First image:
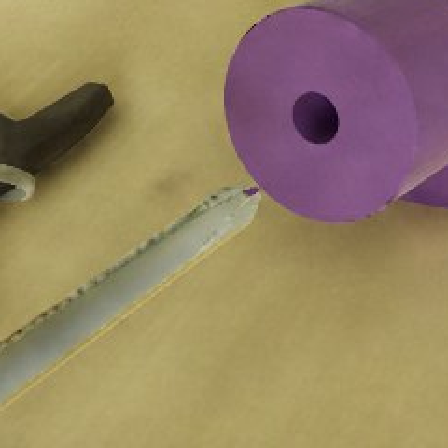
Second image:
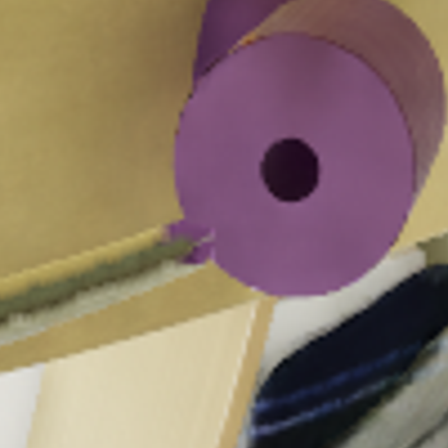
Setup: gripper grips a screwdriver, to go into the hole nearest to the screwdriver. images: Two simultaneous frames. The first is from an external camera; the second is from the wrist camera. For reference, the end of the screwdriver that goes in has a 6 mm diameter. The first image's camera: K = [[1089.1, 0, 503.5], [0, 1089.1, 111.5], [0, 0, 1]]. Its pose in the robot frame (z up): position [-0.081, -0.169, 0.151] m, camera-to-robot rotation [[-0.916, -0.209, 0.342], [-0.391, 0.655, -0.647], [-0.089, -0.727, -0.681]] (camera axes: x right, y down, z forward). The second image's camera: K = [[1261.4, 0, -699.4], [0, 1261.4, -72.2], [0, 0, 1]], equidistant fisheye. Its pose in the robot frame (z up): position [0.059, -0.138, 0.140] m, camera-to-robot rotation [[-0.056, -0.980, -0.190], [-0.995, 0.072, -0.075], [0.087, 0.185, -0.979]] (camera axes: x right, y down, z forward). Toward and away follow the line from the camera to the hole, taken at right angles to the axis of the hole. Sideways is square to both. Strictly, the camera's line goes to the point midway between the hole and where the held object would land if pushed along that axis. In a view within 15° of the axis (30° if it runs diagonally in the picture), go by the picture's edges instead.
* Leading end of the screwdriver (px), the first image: (255, 191)
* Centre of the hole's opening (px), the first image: (315, 118)
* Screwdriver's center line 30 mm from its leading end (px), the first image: (82, 316)
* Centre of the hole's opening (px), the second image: (290, 170)
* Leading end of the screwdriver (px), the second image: (208, 237)
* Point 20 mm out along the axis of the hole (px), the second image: (246, 224)
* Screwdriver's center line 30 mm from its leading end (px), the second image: (62, 291)
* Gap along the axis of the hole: 19 mm
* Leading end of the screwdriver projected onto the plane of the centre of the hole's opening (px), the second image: (254, 184)
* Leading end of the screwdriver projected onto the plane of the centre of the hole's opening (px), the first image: (330, 150)

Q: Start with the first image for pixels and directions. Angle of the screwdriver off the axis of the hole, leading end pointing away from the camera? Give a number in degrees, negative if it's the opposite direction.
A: -12

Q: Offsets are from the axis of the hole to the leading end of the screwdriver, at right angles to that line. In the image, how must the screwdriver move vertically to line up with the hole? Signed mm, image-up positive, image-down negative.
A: +5 mm

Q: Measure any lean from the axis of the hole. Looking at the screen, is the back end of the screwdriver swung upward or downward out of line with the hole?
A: downward

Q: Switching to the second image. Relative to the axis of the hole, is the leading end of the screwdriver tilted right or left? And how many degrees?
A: Right, 13°

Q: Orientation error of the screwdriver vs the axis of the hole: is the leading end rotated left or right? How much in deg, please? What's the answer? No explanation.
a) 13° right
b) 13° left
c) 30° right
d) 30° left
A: a
